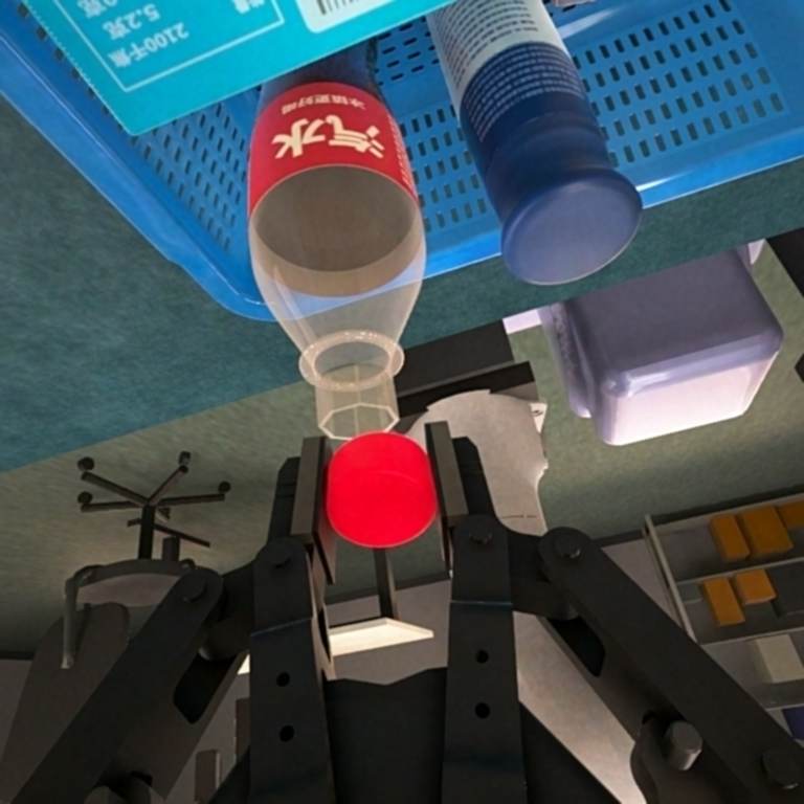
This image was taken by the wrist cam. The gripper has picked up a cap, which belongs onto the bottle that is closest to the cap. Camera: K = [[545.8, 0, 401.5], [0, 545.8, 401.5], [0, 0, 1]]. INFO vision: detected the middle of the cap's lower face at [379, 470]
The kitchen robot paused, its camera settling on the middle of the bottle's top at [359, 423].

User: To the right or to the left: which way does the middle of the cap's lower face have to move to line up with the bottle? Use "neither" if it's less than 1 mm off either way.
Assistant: Left
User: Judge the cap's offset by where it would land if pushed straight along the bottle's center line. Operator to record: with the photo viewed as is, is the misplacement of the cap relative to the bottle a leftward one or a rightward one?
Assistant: Rightward
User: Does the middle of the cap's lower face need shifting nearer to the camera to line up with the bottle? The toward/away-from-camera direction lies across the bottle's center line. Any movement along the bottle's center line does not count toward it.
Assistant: Yes
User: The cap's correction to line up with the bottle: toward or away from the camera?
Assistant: Toward
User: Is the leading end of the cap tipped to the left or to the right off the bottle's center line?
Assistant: Right
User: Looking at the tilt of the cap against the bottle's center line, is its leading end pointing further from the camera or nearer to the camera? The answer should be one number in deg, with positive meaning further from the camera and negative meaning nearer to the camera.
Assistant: 27
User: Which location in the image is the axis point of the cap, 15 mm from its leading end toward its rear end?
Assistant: [382, 507]
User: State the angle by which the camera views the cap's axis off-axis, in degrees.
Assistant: 40 degrees
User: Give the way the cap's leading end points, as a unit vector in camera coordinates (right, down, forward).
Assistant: [-0.08, -0.55, 0.83]
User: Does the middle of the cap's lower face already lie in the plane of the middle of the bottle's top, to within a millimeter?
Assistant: No
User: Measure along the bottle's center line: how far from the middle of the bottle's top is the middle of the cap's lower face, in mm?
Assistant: 14.7 mm
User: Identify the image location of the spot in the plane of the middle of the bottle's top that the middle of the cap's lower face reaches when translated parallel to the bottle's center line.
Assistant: [373, 425]
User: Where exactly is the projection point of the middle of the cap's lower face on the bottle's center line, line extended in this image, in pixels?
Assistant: [364, 468]
